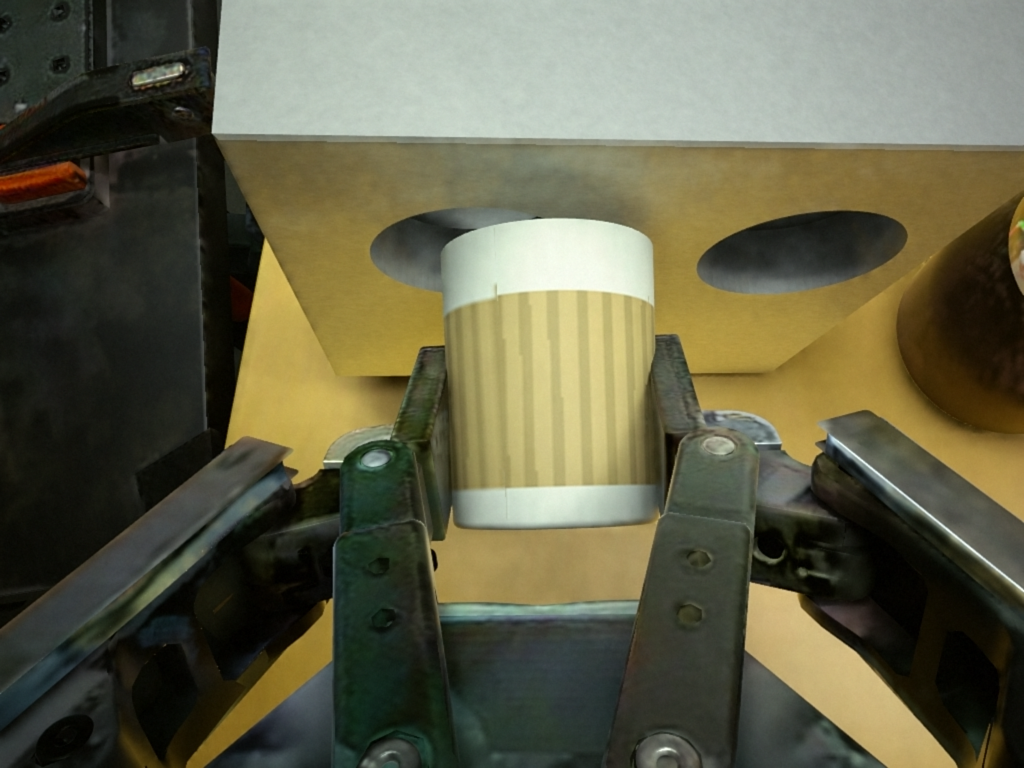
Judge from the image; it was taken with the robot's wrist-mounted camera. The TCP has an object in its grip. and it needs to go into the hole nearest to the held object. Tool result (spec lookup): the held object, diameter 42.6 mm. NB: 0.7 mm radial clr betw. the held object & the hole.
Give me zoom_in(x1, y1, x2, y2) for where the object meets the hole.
zoom_in(280, 0, 830, 550)
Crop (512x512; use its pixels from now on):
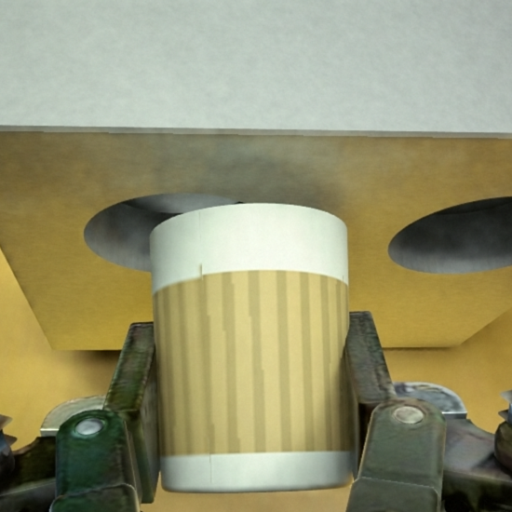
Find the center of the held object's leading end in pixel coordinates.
(247, 237)
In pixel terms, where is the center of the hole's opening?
(180, 238)
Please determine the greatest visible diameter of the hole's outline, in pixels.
192 px
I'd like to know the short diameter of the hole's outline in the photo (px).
81 px
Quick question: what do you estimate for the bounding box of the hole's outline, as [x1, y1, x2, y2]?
[83, 193, 275, 274]
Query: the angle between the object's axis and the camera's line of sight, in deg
73°
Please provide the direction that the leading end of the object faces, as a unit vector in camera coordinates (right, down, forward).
[-0.03, -0.99, 0.14]
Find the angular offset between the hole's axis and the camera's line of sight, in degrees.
66°
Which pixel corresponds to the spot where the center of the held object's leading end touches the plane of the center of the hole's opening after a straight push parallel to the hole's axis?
(246, 219)
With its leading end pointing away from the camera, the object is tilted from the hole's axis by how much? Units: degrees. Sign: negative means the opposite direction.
-7
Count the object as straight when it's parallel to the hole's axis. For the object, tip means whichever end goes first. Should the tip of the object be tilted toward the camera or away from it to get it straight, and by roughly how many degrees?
Away from the camera, 7°
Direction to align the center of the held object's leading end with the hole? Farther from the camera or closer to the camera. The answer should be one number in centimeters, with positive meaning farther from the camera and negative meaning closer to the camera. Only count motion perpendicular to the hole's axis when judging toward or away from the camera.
0.89
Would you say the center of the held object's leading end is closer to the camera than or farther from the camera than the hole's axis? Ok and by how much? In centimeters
closer, 0.89 cm
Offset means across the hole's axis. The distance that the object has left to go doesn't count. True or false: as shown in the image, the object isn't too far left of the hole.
True
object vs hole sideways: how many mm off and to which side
15.1 mm, right
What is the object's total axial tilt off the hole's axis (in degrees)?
7°
